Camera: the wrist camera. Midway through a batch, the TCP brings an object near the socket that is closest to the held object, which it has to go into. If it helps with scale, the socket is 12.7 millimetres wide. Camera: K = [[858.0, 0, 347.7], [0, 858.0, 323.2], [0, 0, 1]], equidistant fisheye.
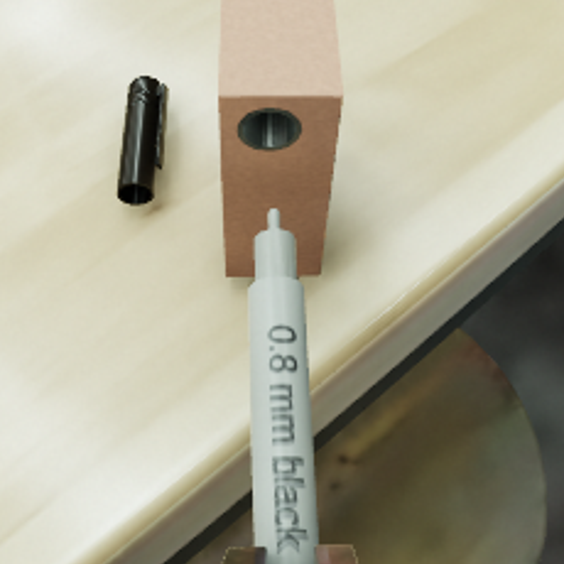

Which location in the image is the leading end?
[274, 209]
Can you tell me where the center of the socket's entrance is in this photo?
[269, 130]
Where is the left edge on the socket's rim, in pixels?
[242, 131]
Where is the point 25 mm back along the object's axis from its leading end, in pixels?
[277, 309]
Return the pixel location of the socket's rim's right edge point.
[296, 129]
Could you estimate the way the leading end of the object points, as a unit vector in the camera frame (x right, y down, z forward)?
[-0.07, -0.88, 0.47]
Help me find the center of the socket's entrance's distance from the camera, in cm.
20.5 cm
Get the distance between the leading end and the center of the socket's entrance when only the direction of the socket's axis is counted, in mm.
25.1
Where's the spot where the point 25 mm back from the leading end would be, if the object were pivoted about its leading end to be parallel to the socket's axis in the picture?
[277, 308]
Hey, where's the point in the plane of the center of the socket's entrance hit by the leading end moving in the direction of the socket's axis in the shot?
[271, 124]
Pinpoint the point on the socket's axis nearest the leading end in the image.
[271, 215]
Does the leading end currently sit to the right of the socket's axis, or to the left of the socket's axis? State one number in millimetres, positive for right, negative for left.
+0.5
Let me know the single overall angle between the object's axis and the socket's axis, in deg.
0
